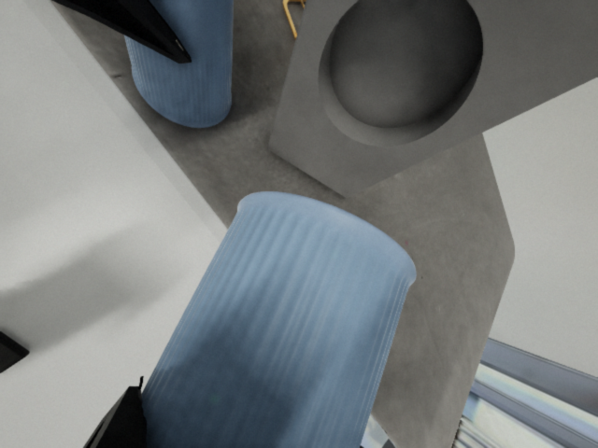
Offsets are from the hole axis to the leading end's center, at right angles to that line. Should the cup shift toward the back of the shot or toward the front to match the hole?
Toward the front
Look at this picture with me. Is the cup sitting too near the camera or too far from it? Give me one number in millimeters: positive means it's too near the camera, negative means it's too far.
-6.3 mm
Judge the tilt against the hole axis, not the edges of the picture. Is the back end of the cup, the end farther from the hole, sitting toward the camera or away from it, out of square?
Toward the camera
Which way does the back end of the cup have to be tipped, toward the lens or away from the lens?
Away from the lens
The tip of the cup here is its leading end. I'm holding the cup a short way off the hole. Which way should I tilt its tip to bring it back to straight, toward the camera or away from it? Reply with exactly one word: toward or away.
toward
